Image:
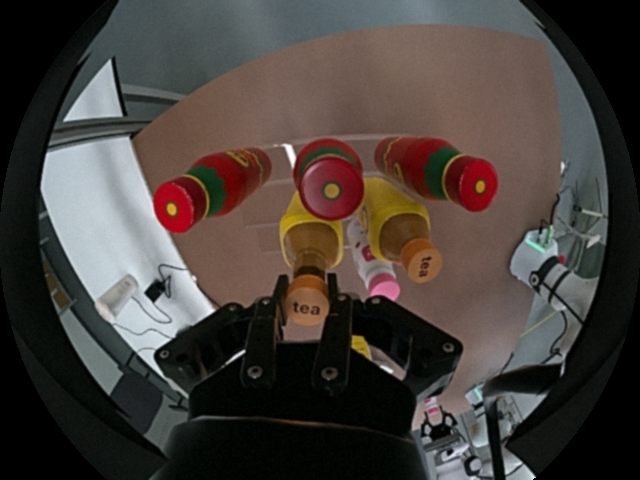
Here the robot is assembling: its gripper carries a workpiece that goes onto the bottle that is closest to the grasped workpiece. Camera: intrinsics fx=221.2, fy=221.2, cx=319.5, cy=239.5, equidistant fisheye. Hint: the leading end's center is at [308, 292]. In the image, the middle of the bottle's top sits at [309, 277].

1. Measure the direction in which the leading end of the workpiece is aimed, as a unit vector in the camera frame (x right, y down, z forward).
[0.01, -0.28, 0.96]
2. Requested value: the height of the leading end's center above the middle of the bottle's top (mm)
7.3
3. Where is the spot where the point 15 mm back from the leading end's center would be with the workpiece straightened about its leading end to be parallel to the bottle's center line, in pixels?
[307, 306]
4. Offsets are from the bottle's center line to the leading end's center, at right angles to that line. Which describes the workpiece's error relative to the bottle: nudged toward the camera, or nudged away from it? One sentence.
It's nudged away from the camera.
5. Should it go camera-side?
Yes.
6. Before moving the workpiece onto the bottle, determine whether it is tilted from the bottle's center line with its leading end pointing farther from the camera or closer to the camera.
Farther
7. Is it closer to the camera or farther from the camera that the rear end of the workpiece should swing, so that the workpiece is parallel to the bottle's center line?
Farther
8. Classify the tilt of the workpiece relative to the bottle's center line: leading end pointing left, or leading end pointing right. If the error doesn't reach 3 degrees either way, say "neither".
neither
